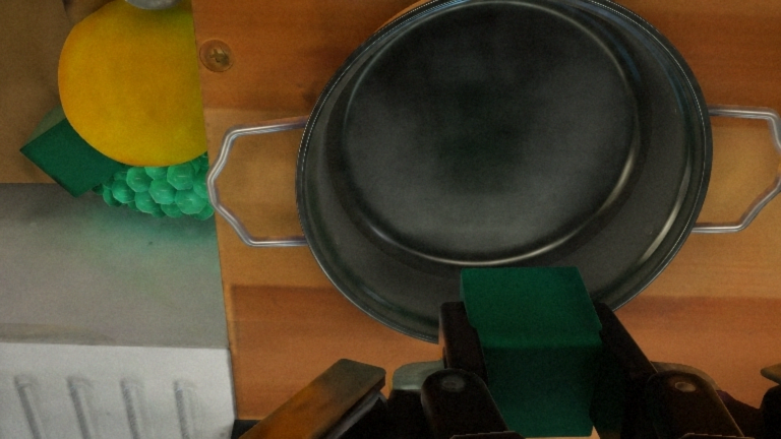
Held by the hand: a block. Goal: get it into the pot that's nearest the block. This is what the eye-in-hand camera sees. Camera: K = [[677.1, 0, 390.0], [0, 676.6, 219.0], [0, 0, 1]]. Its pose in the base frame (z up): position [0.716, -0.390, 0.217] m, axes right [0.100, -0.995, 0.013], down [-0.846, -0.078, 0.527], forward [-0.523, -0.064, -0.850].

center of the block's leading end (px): [514, 311]
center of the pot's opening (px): [501, 195]
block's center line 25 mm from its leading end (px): [532, 382]
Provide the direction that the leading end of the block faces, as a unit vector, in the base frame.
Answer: [0.01, 0.00, -1.00]
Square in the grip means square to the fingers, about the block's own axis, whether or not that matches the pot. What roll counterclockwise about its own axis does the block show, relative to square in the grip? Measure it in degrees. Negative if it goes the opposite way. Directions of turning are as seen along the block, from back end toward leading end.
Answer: +0.6
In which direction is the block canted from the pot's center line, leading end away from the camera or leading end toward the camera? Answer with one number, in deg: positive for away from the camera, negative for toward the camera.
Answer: -0.3
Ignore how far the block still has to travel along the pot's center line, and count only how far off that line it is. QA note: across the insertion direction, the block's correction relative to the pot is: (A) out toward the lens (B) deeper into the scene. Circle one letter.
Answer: A
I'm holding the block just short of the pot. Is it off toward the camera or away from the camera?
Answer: It's off away from the camera.
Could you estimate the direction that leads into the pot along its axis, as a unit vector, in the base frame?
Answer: [0.00, 0.00, -1.00]
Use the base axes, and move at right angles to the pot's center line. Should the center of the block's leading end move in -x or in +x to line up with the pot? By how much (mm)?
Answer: +x, 31 mm
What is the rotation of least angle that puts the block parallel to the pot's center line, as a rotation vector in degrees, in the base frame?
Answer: [0, 0, 0]
